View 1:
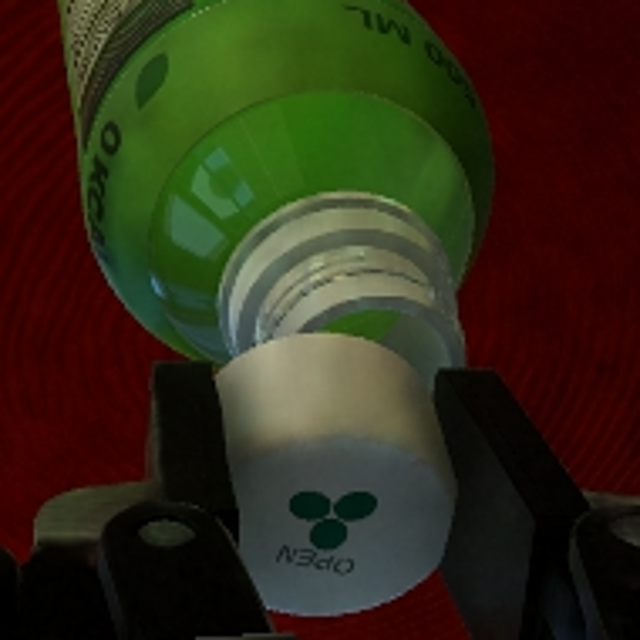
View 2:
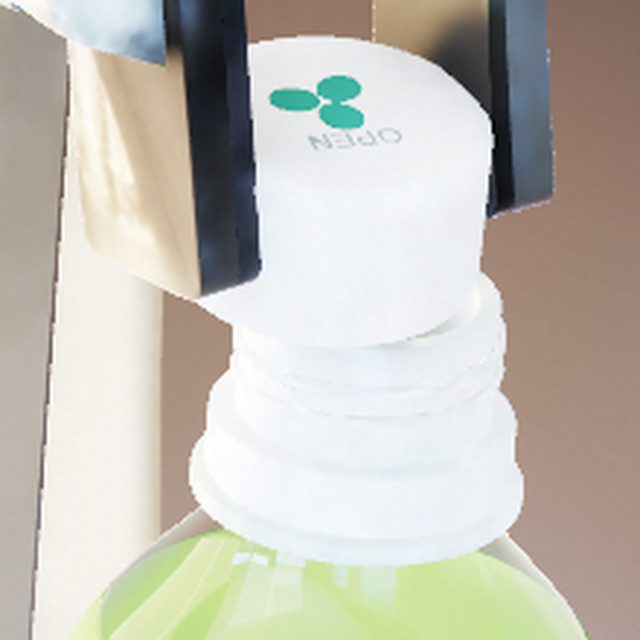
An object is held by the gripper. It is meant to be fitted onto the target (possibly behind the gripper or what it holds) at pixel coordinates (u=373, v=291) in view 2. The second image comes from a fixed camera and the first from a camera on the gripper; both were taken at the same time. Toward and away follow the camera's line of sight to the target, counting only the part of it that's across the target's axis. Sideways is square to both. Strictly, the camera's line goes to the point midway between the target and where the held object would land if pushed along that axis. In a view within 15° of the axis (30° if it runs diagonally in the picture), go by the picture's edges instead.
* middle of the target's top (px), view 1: x=369, y=381
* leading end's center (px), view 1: x=310, y=425
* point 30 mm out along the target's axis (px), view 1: x=434, y=536
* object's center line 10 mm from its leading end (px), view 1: x=321, y=483
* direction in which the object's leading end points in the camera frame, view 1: [-0.03, -0.53, 0.85]
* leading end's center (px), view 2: x=320, y=266
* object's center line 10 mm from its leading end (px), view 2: x=330, y=178
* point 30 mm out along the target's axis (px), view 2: x=399, y=7
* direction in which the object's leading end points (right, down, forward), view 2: [-0.12, 0.84, 0.52]
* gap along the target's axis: 5.5 mm
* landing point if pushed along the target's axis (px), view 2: x=316, y=317
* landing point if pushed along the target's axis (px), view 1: x=302, y=400

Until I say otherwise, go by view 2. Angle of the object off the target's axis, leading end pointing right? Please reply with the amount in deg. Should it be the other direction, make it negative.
-1.0

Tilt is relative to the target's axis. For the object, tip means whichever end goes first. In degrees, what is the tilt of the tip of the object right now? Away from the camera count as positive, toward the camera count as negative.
+7.3°

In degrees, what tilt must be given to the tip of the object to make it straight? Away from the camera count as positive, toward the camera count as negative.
-7.3°

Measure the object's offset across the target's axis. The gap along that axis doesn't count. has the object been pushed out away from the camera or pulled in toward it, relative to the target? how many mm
pulled in toward the camera, 7.0 mm

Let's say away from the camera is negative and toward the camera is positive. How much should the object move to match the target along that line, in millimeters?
-7.0 mm

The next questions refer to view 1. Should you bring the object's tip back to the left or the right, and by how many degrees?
The left, 5.6°

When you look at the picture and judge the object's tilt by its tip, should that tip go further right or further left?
The tip should go further left.

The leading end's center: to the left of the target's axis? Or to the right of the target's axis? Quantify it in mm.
left, 8.7 mm
